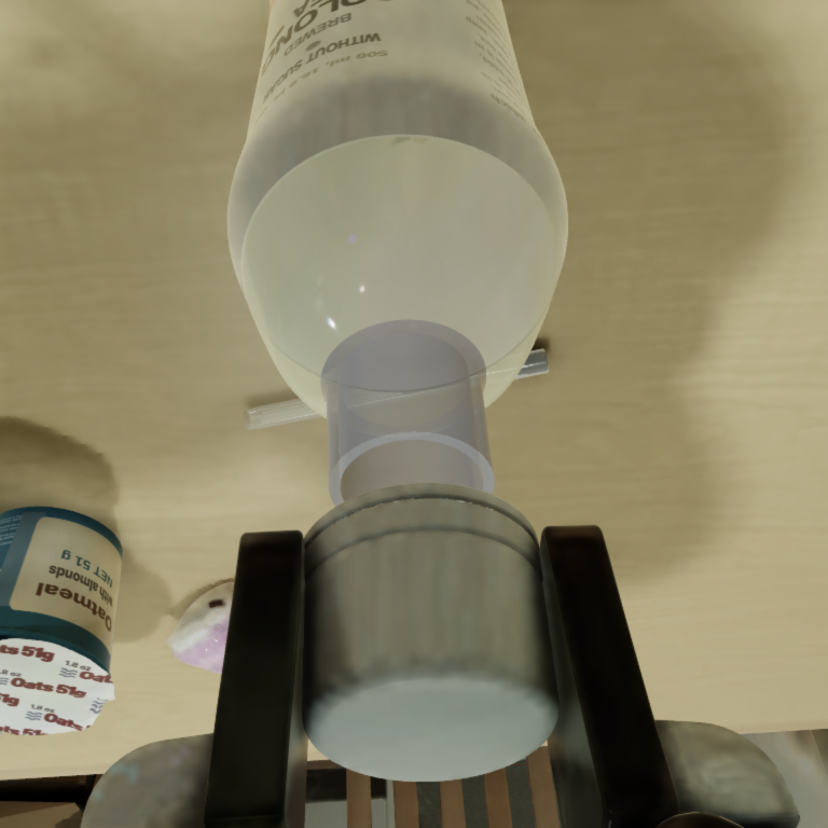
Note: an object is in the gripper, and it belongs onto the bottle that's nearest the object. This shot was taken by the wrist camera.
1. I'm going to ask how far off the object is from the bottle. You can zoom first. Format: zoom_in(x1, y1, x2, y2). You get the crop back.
zoom_in(170, 328, 670, 828)
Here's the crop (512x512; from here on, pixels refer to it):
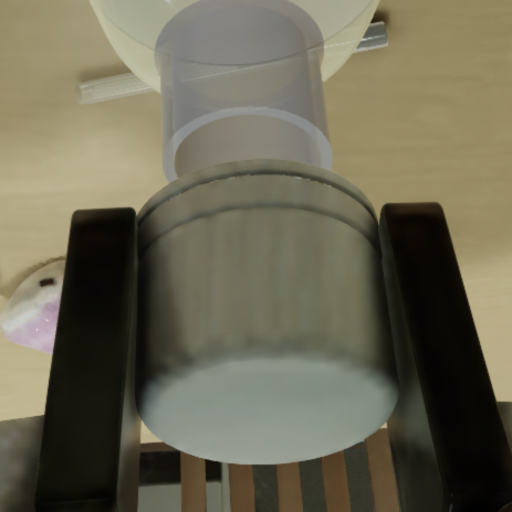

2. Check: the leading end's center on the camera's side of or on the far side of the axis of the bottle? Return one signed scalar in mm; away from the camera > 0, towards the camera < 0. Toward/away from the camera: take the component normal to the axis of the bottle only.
-6.2

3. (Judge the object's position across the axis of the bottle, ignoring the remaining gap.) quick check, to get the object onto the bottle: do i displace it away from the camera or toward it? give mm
away from the camera, 6.2 mm

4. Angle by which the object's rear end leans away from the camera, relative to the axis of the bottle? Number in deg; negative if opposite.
-1

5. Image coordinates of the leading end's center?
x=254, y=234

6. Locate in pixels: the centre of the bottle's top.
x=248, y=164

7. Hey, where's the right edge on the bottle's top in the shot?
x=334, y=159

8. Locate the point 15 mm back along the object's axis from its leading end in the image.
x=259, y=340

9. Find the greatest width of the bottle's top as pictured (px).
170

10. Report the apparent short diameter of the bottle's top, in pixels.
107

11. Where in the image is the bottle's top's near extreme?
x=245, y=106

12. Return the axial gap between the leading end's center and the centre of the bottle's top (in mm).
16.4

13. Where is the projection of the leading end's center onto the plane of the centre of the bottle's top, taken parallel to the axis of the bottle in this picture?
x=248, y=136

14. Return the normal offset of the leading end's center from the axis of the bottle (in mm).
6.2
